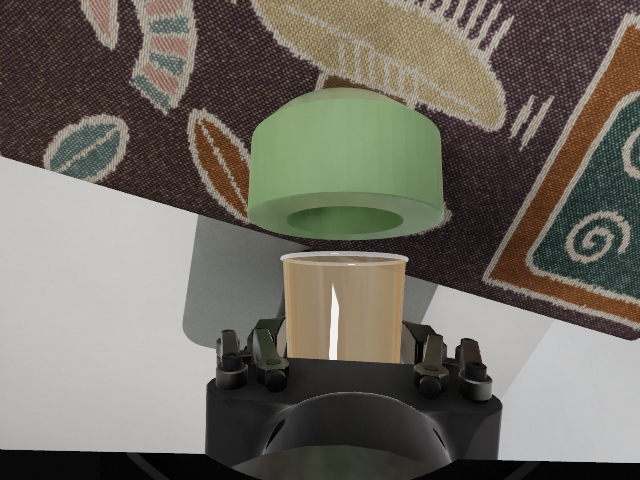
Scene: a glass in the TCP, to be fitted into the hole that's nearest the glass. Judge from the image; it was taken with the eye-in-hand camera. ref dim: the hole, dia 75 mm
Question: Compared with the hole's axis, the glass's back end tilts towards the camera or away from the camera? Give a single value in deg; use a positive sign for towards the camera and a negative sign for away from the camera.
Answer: -3
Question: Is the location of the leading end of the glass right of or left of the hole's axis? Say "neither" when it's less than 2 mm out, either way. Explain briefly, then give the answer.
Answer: Leading end at (343, 257), hole at (344, 222)
Gap along the axis ≈ 26.4 mm
Pushed straight in, it lands at (344, 212)
Its miss has a component of 0.0 px right
Scale that way ≈ 1.64 px/mm
Offset = 0.0 / 1.64 = 0.0 mm
So: neither
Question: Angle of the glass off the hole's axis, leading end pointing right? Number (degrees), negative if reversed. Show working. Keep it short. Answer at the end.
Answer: Leading end at (343, 257)
50 mm back along its center line: (342, 348)
If it were straight, that would be at (343, 348)
The difference has a component of 0.2 px left
At about 1.83 px/mm, that's 0.2 / 1.83 = 0.1 mm
Its back end leans asin(0.1 / 50) = 0° that way
So: 0
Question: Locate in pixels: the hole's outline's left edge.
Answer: (286, 222)
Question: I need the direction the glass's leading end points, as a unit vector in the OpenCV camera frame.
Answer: [0.02, -0.99, 0.14]
